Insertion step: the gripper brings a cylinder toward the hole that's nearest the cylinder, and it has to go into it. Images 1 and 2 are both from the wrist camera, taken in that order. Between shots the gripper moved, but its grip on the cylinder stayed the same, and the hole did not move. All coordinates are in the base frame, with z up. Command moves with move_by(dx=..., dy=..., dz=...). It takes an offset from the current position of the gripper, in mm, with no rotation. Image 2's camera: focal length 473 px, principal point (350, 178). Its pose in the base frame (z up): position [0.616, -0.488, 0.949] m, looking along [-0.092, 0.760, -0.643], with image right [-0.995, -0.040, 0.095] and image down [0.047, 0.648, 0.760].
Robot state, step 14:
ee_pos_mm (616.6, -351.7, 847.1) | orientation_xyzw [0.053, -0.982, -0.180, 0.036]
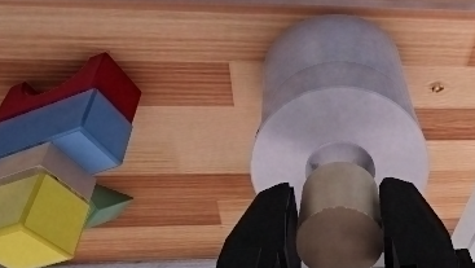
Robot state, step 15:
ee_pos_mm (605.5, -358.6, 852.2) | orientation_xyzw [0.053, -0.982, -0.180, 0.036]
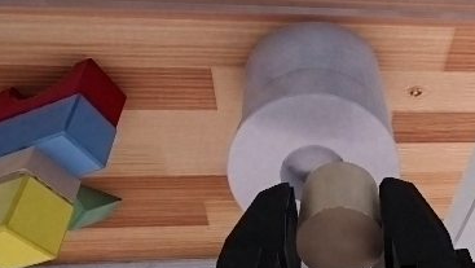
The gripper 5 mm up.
move_by(dx=0.0, dy=0.0, dz=5.0)
